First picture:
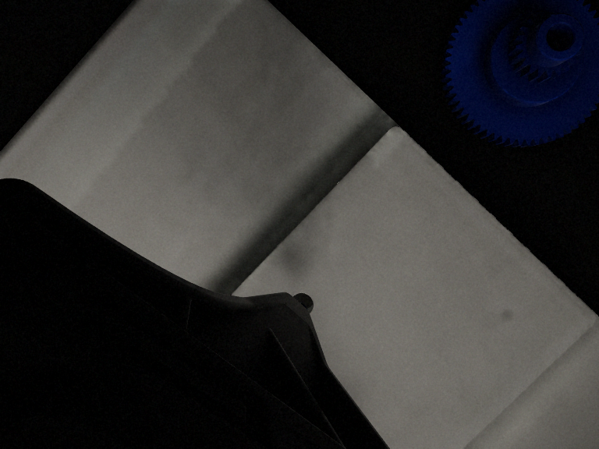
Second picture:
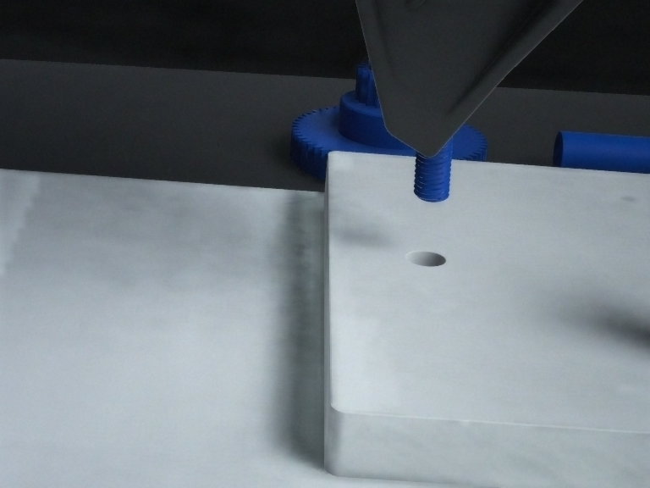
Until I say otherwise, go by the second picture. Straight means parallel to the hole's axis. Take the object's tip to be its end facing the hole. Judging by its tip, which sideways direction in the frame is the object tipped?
Right

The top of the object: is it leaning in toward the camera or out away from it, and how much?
In toward the camera, 10.2 degrees

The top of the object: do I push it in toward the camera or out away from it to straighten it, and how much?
Out away from the camera, 10.2 degrees

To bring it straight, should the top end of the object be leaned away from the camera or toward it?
Lean it 10.2 degrees away from the camera.
